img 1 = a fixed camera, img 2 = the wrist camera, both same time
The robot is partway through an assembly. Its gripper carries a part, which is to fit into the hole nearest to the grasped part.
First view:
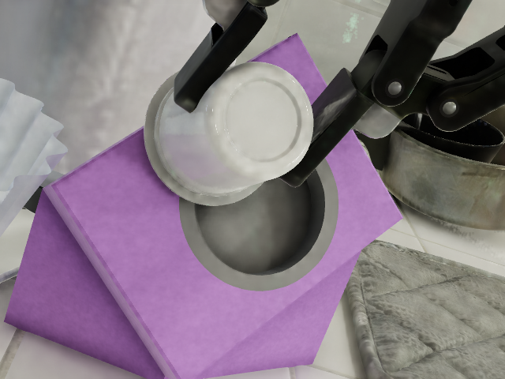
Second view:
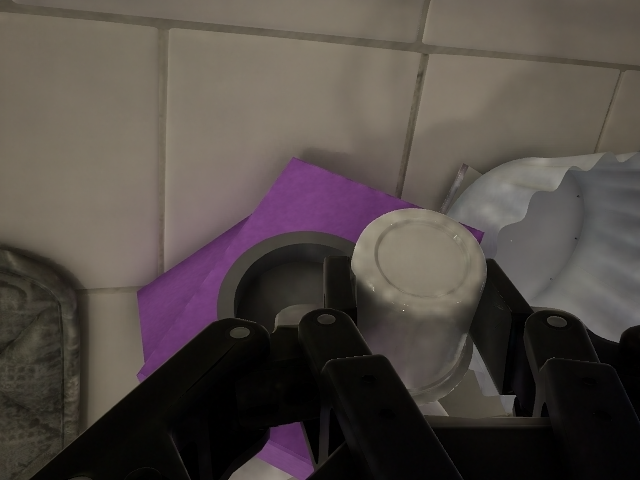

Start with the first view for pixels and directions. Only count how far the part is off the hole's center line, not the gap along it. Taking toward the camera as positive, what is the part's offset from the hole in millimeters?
14 mm
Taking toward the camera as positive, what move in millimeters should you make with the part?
-14 mm
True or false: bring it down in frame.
True
